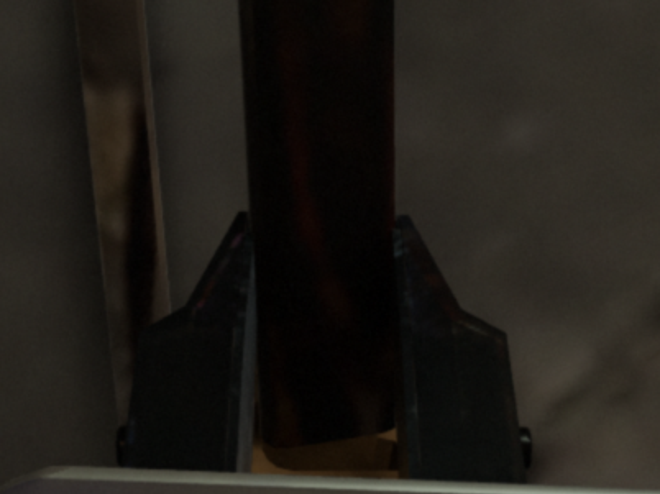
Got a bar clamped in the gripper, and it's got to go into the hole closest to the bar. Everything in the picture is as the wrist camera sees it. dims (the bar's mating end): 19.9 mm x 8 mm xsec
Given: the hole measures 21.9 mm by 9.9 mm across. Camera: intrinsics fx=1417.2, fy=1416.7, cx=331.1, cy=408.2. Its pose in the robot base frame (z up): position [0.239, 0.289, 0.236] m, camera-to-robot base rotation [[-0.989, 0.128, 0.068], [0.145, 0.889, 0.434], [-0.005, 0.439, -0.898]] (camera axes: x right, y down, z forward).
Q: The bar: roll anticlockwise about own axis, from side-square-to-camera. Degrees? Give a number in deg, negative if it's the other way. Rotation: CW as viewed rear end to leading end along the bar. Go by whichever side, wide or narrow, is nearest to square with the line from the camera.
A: +16
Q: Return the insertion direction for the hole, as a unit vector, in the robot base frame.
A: [0.29, 0.96, 0.00]
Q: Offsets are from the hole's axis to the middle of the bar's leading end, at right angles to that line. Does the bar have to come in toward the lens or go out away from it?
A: in
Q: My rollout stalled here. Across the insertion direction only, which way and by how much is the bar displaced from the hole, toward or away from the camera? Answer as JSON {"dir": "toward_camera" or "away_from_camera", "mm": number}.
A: {"dir": "away_from_camera", "mm": 2}
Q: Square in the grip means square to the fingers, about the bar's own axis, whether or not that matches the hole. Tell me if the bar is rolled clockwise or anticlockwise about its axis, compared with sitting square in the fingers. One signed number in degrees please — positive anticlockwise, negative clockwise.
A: +17
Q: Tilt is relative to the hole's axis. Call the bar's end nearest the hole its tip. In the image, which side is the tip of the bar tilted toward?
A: Right
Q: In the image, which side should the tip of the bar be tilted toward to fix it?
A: Left
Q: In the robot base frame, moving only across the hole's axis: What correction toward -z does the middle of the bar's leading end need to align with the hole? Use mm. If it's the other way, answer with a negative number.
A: -2
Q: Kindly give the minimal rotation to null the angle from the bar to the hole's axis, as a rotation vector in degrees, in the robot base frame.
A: [2, -1, -10]
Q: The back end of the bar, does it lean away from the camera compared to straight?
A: No
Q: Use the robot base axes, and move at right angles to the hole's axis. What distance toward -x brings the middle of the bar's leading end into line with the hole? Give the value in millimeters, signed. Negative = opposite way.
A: +2
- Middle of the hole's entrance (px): (337, 453)
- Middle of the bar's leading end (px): (328, 428)
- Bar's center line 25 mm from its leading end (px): (324, 268)
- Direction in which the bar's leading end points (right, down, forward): [0.02, 0.88, 0.47]
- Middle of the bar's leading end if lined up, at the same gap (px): (340, 437)
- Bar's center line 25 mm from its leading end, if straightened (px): (356, 267)
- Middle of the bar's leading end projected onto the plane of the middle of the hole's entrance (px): (325, 444)
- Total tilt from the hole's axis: 10°
